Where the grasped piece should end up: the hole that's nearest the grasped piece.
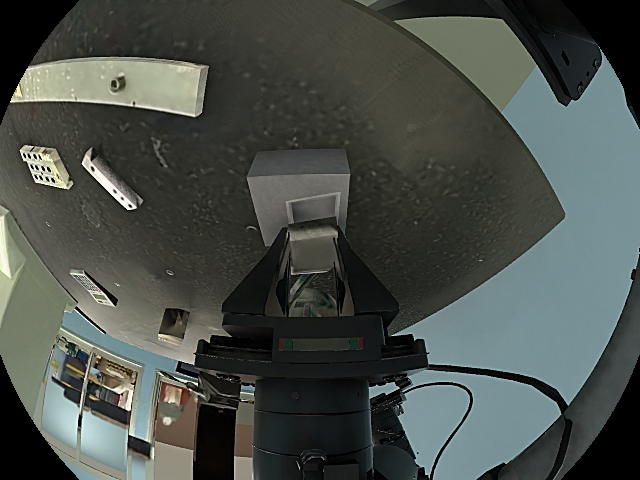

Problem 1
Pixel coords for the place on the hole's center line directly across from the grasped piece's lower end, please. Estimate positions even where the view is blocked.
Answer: (313,234)
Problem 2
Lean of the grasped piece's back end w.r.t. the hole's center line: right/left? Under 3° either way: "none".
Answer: none
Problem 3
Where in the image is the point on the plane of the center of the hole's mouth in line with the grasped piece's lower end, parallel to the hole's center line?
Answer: (312,218)
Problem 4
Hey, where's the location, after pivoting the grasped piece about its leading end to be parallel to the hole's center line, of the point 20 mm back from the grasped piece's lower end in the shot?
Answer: (312,258)
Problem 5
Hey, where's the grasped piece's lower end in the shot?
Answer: (312,236)
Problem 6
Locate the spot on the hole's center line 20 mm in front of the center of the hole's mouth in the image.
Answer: (313,235)
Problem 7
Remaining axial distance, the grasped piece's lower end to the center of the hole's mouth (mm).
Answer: 19 mm
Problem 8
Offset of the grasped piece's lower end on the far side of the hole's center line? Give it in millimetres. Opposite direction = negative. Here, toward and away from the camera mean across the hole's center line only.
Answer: 2
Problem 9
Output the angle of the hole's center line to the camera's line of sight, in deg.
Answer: 44°
